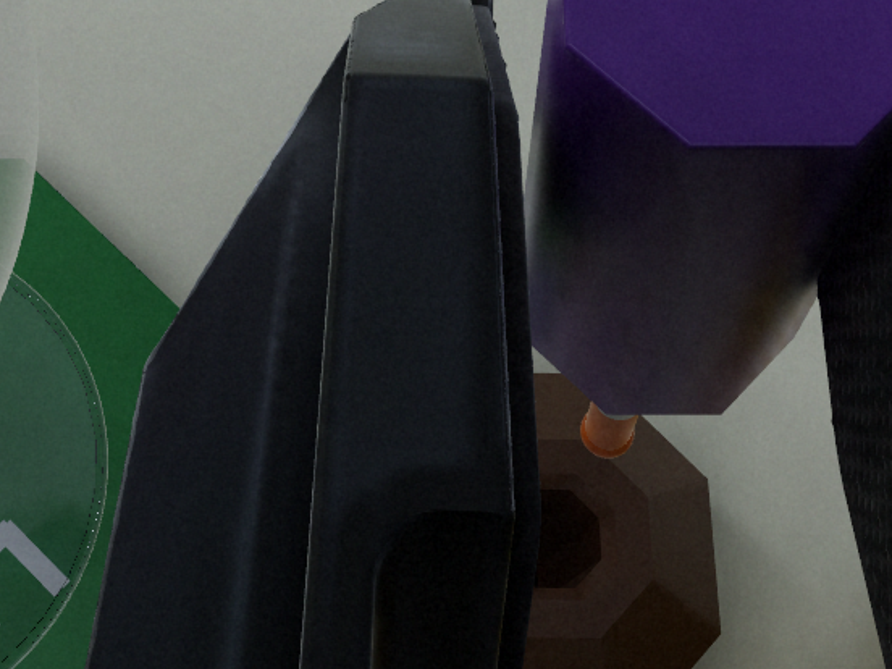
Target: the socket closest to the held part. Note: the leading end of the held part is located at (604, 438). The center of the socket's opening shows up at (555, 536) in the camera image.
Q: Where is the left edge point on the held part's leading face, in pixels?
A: (580, 438)
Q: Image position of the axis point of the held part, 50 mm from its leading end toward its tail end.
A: (680, 202)
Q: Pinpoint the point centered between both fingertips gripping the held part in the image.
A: (683, 2)
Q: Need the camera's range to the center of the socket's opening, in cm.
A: 19.9 cm
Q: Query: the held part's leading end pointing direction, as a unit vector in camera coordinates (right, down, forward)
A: [0.03, 0.47, 0.88]
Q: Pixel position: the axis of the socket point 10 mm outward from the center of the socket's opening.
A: (574, 520)
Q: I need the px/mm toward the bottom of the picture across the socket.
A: 9.0
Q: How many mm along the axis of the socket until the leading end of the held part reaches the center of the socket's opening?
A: 49 mm
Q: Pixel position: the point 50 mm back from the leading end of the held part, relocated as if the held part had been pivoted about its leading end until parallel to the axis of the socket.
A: (795, 254)
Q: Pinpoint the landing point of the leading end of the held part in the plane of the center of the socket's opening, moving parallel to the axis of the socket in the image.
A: (505, 534)
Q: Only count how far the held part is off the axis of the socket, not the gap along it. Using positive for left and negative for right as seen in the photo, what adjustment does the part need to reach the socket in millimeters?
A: -6 mm
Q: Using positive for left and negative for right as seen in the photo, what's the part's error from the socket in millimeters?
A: +6 mm
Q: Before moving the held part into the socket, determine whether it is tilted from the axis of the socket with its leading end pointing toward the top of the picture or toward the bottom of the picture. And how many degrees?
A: down, 4°
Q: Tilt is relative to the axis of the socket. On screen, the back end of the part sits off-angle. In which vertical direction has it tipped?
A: Up
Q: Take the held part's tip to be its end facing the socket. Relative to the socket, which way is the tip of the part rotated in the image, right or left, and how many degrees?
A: Right, 8 degrees
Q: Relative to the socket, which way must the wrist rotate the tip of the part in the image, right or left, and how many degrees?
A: Left, 8 degrees
